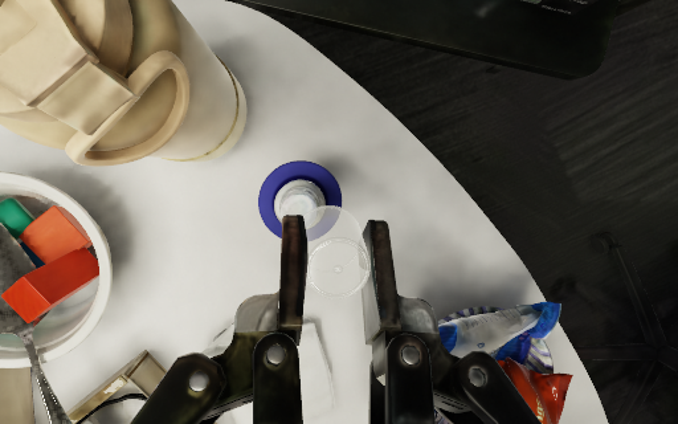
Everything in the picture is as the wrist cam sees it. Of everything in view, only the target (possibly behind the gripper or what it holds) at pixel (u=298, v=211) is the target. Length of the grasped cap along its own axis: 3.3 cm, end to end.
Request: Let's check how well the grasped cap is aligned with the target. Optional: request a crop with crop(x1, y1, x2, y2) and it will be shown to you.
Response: crop(270, 160, 420, 310)
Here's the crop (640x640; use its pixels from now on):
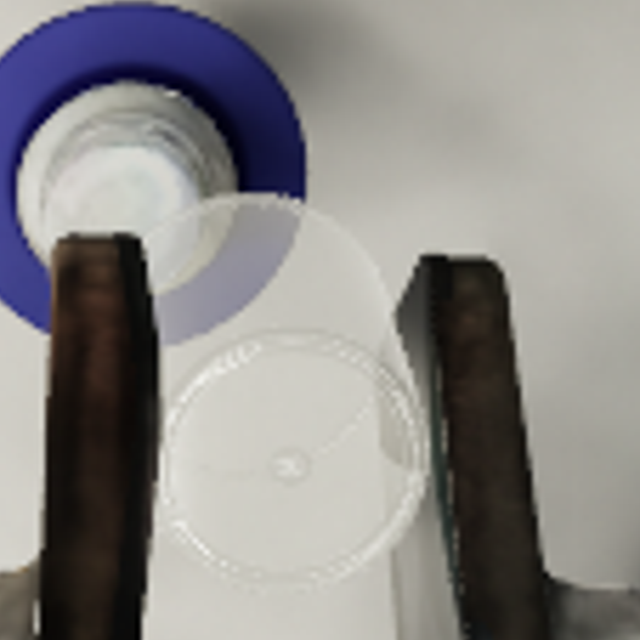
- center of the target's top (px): x=123, y=220
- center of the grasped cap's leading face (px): x=246, y=338
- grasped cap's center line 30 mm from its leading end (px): x=285, y=452
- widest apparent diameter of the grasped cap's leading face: 299 px
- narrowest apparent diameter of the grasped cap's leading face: 283 px
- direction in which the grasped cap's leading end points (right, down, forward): [-0.13, -0.21, 0.97]
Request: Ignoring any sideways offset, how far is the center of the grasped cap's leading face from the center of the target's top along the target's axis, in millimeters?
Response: Unclear from nearly end-on: roughly 17 to 36 mm. A look from the side would settle it.
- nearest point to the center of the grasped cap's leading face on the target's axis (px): x=117, y=260
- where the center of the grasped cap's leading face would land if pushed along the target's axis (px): x=228, y=285
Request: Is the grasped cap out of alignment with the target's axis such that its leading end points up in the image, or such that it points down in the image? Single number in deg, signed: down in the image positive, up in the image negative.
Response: -6
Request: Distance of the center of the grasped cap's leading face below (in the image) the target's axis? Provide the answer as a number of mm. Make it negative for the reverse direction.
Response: 7.4
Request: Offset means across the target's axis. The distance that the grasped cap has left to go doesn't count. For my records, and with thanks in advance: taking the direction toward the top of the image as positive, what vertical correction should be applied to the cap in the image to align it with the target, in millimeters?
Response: +7.4 mm
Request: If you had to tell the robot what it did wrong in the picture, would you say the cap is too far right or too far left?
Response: I'd say it's too far right.
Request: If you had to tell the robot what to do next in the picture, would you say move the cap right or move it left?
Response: I'd say move it left.
